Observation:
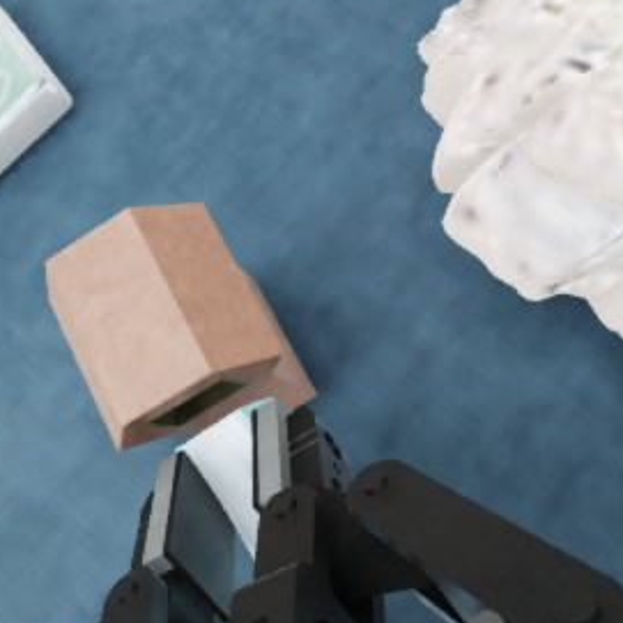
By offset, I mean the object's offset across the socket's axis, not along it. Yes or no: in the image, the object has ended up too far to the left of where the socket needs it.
No
